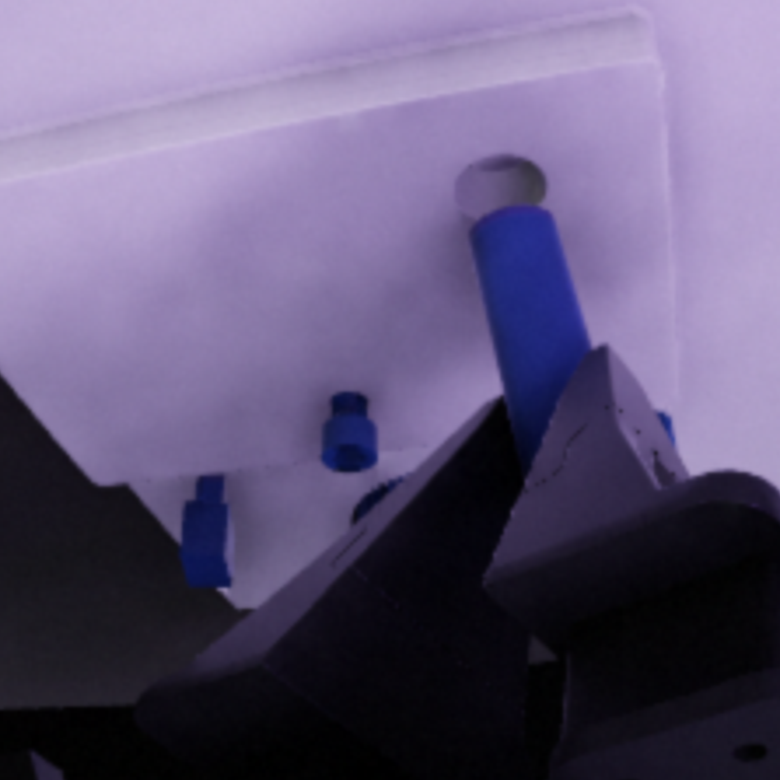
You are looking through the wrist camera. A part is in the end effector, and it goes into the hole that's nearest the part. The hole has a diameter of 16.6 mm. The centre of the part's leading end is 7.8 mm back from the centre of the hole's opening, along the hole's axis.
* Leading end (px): (511, 229)
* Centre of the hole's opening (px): (500, 190)
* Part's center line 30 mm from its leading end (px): (550, 379)
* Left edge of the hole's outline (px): (454, 196)
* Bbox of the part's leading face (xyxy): [467, 202, 555, 254]
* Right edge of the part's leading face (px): (555, 219)
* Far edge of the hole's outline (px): (504, 222)
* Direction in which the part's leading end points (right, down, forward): [-0.19, -0.81, 0.55]
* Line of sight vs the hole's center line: 45°
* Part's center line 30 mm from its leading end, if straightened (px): (528, 366)
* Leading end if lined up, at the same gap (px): (504, 221)
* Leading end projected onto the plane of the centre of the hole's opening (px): (507, 198)

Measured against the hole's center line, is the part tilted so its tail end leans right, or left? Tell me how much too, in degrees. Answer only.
Right, 6°

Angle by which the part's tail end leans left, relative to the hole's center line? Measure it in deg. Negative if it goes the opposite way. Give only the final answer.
-6

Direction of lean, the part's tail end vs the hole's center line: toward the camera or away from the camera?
Away

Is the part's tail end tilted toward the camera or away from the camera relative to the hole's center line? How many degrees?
Away, 10°

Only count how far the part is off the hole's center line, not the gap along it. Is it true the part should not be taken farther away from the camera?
Yes

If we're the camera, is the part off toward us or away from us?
away from us
